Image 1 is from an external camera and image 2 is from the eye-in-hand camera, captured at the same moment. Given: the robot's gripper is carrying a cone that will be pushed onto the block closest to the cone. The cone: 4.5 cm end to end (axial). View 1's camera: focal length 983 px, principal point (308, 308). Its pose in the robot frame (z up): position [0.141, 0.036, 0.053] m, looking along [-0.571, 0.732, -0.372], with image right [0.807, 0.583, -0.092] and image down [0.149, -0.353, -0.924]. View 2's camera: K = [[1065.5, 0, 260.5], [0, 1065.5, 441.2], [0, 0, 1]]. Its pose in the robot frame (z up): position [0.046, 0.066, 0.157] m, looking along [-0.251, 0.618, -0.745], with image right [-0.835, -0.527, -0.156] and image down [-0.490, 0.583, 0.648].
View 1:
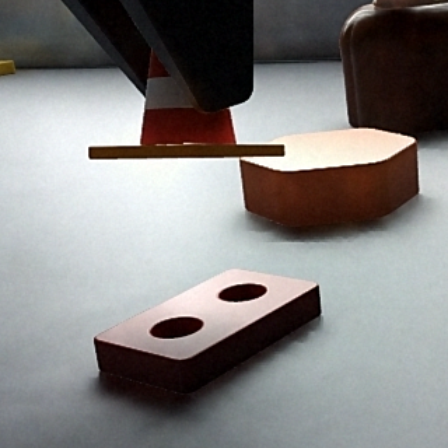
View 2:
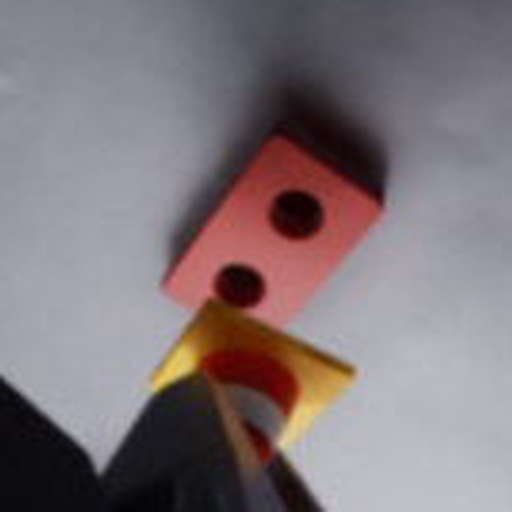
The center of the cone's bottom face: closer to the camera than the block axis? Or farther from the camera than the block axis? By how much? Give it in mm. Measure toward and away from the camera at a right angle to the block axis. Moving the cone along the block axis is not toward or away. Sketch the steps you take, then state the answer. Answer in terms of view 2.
View 2: leading end at (249, 373), block at (267, 251)
View 1: leading end at (188, 158), block at (210, 309)
Let g be the gap along the axis, d the offset away from view 2's camera, and s the offset to the right in view 2
s ≈ 3.0 mm
In view 2 it looks 21.0 mm out along the axis: 0.53 g + 0.85 d - 0.01 s = 21.0
In view 1 it looks 30.0 mm out along the axis: 0.93 g + 0.33 d + 0.15 s = 30.0
Solving: g = 29.5 mm, d = 6.3 mm
Answer: farther, 6.3 mm
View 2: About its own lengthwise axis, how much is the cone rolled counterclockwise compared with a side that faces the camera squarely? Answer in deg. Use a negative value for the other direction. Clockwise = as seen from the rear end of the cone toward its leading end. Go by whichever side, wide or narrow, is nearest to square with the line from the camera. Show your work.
Across its leading end, its midline runs from (177, 338) to (319, 407)
Square to the camera, that would run from (172, 351) to (326, 395)
So it's rolled about 15° clockwise
Answer: -15
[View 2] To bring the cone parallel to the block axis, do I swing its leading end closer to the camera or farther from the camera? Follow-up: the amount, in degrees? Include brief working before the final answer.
If it were straight, the cone would be seen about 38° from end-on
It's seen about 52° from end-on
Its rear end leans 52 - 38 = 14° farther from the camera, so its leading end points closer to the camera
Answer: farther, 14 deg
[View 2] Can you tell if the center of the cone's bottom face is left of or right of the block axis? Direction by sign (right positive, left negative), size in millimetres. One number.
3.0
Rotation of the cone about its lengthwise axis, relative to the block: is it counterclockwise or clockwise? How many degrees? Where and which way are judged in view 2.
counterclockwise, 4 deg
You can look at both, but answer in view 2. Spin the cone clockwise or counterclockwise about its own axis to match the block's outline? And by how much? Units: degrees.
clockwise, 4 deg
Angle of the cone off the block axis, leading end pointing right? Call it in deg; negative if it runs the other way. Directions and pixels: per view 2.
0
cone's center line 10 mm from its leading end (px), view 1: (187, 106)
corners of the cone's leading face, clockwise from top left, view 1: (85, 159), (179, 158), (287, 156), (199, 158)
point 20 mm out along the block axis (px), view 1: (196, 214)
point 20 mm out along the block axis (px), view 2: (250, 309)
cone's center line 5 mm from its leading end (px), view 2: (243, 395)
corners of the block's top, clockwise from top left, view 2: (271, 128), (388, 207), (263, 356), (157, 291)
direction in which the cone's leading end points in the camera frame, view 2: [0.21, -0.80, 0.57]
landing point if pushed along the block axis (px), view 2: (274, 283)
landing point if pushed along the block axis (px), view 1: (208, 297)
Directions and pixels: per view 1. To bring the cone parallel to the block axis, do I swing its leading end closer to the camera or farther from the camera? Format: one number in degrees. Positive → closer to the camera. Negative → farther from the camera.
-12
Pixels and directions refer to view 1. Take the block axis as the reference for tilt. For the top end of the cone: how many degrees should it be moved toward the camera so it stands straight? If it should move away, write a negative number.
+12°
